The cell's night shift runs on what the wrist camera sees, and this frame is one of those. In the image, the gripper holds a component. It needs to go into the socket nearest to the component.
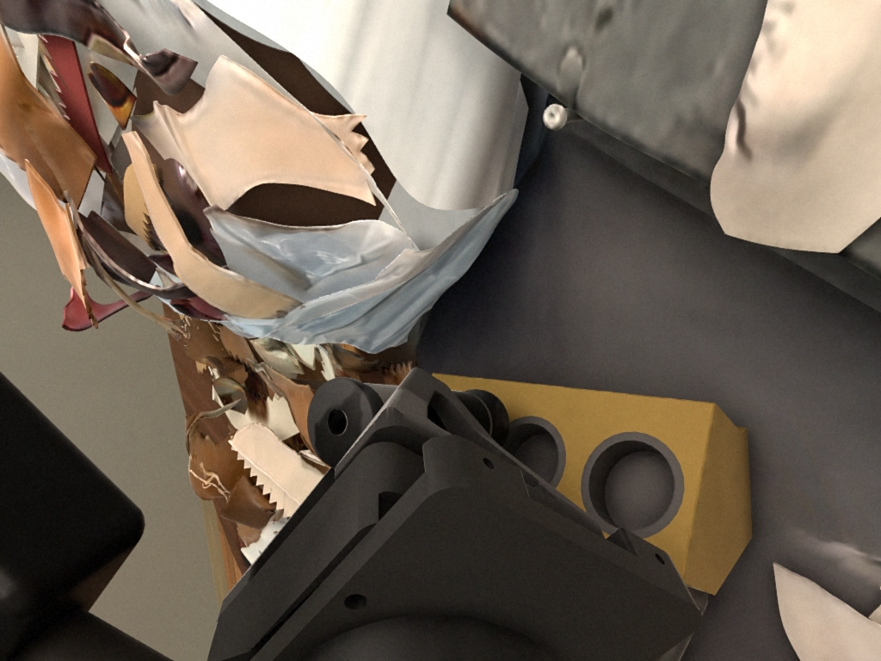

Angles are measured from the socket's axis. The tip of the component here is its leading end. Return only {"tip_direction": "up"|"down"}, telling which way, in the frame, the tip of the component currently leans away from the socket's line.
{"tip_direction": "up"}

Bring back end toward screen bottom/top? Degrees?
Toward screen top, 15°

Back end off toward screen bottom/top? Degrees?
Toward screen bottom, 15°

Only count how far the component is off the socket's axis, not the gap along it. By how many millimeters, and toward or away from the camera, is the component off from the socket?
15 mm away from the camera.

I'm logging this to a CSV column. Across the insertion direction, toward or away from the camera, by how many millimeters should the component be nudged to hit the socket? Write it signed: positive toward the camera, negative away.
15

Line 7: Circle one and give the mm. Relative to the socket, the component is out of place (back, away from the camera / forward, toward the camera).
Back, away from the camera, 15 mm

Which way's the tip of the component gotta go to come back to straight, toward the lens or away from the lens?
Toward

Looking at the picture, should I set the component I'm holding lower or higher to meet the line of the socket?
lower

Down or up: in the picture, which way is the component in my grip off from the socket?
up
